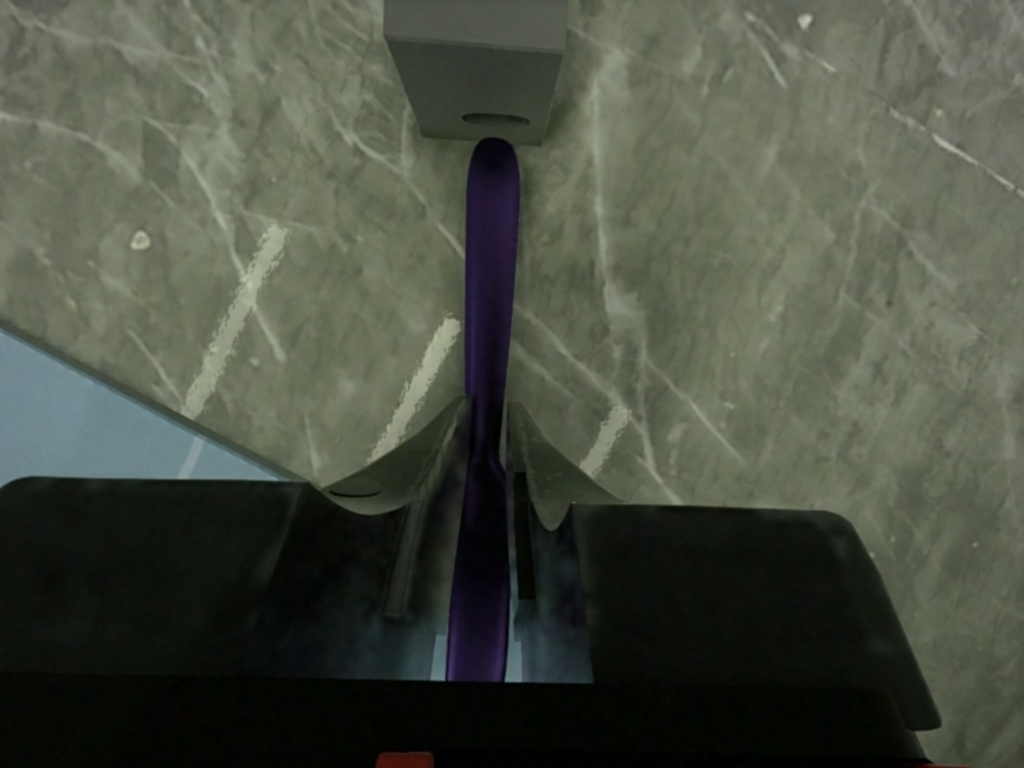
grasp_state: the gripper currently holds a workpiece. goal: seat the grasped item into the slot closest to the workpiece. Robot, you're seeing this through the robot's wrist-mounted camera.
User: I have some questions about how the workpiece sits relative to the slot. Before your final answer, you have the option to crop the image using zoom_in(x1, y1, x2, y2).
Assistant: zoom_in(390, 70, 670, 350)
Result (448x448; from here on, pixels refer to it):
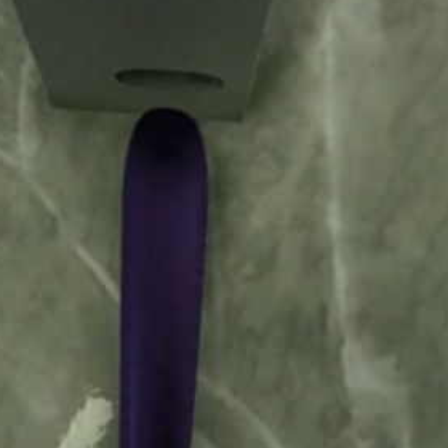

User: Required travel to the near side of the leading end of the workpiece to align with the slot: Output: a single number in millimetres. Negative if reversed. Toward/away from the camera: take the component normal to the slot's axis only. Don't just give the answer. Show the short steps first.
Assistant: Leading end at (167, 110), slot at (169, 80)
Gap along the axis ≈ 7.5 mm
Pushed straight in, it lands at (169, 70)
Its miss has a component of 9.8 px to the near side
Scale that way ≈ 2.19 px/mm
Offset = 9.8 / 2.19 = 4.5 mm
Final answer: -4.5

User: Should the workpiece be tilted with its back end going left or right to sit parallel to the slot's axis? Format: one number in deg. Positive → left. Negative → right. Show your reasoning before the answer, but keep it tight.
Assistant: Leading end at (167, 110)
50 mm back along its center line: (156, 357)
If it were straight, that would be at (154, 362)
The difference has a component of 2.3 px right
At about 4.93 px/mm, that's 2.3 / 4.93 = 0.5 mm
Its back end leans asin(0.5 / 50) = 1° that way, so its leading end points left
Final answer: +1

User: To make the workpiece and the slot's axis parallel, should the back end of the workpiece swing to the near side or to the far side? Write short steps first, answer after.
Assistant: If it were straight, the workpiece would be seen about 69° from end-on
It's seen about 61° from end-on
Its back end leans 69 - 61 = 8° to the near side, so its leading end points to the far side
Final answer: far side

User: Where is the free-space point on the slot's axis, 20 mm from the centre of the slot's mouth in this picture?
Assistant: (164, 181)

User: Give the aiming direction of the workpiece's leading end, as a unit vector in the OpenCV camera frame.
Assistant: [0.04, -1.00, 0.03]

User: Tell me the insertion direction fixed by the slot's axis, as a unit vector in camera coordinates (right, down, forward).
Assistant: [0.06, -0.99, -0.11]
